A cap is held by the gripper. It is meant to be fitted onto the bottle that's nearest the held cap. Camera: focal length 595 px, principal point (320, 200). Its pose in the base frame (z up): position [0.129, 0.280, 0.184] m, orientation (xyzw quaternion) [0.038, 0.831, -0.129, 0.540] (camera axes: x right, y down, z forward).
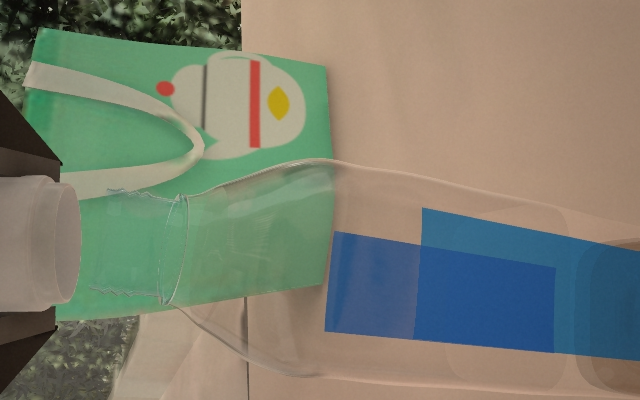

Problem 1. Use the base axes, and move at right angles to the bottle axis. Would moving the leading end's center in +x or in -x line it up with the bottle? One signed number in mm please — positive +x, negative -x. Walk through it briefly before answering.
Move down in the image ≈ -2.0 mm, along [0.15, 0.99, 0.00]
Move away from the camera ≈ 0.2 mm, along [0.99, -0.15, 0.00]
x: -2.0 × 0.15 + 0.2 × 0.99 = -0.1 mm
Answer: -0.1

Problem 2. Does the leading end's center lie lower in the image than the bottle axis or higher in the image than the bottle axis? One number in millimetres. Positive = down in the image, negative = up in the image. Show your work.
Leading end at (69, 242), bottle at (107, 239)
Gap along the axis ≈ 8.6 mm
Pushed straight on, it lands at (105, 247)
Its miss has a component of 8.3 px down in the image
Scale that way ≈ 4.06 px/mm
Offset = 8.3 / 4.06 = 2.0 mm
Answer: +2.0

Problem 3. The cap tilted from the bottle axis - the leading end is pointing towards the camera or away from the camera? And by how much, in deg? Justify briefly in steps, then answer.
If it were straight, the cap would be seen about 89° from end-on
It's seen about 102° from end-on
Its rear end leans 102 - 89 = 13° away from the camera, so its leading end points towards the camera
Answer: towards, 13 degrees

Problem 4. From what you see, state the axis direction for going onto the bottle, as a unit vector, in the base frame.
[0.00, 0.00, -1.00]

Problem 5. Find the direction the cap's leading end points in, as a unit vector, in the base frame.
[-0.25, -0.12, -0.96]

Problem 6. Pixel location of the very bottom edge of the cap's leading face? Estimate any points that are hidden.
(67, 303)

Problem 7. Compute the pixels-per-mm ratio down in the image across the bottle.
4.1

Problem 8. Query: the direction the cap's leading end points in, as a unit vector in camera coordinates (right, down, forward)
[0.98, 0.00, 0.18]
